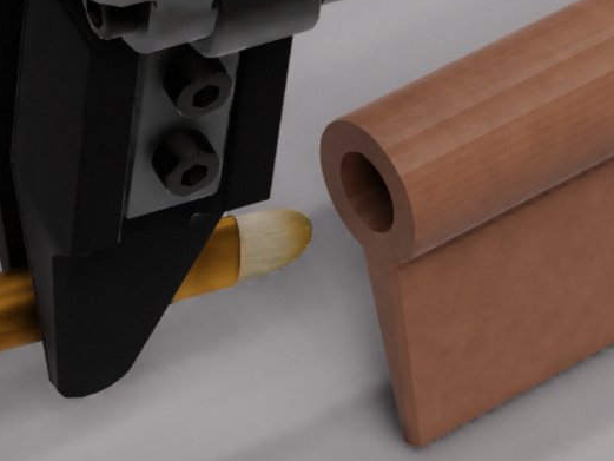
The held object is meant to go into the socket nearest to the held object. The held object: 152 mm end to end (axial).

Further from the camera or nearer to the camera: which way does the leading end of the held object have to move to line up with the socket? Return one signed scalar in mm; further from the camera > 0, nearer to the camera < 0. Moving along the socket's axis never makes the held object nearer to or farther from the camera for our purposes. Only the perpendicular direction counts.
-8.8
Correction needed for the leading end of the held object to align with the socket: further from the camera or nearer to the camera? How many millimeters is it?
8.8 mm nearer
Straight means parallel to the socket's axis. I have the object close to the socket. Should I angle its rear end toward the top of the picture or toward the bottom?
Bottom
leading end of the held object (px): (314, 228)
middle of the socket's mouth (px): (366, 192)
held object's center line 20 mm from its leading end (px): (136, 275)
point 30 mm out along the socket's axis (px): (112, 319)
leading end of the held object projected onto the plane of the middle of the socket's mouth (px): (334, 218)
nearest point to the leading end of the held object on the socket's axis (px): (346, 202)
